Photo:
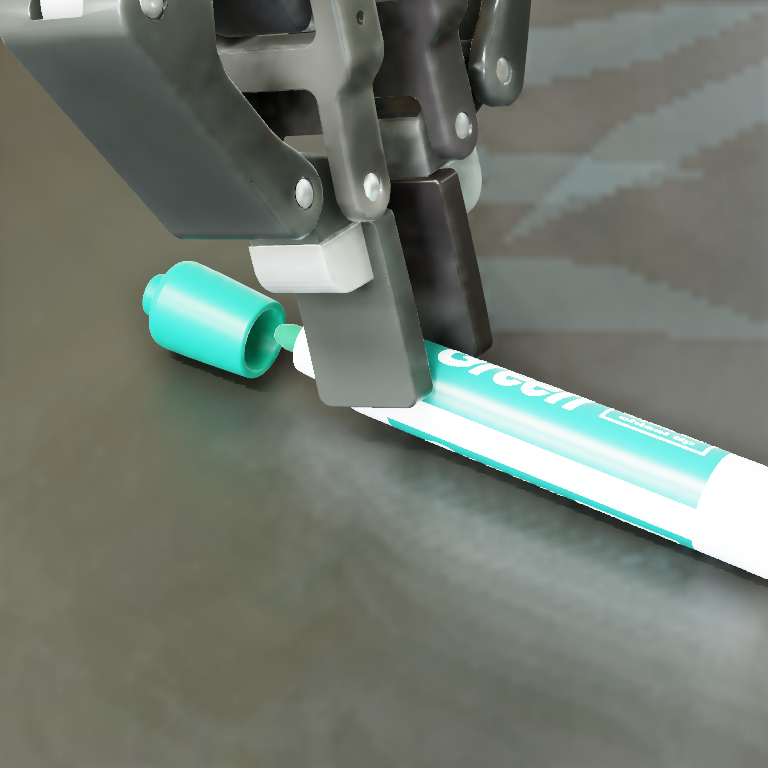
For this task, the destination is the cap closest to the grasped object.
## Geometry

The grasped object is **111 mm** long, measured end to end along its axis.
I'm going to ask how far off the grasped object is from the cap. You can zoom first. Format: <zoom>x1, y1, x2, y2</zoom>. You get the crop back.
<zoom>200, 250, 370, 420</zoom>
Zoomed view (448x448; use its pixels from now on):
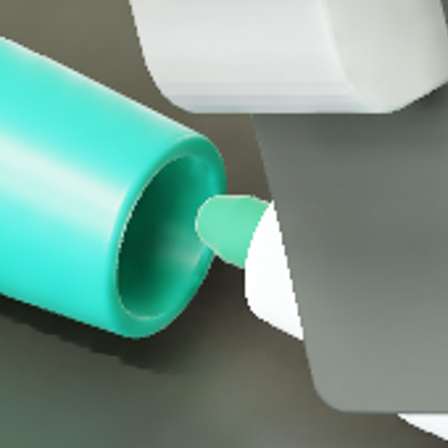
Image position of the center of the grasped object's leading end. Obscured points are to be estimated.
(205, 216)
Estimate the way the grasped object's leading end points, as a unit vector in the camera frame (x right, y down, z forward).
[-0.84, -0.33, 0.43]
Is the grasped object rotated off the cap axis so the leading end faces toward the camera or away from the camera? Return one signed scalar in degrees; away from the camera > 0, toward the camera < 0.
-1
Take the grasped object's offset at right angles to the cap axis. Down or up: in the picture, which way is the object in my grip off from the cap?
up
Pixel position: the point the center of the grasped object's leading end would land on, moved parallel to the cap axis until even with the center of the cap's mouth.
(180, 206)
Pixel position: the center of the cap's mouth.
(168, 236)
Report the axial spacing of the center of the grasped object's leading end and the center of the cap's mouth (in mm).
2.3 mm
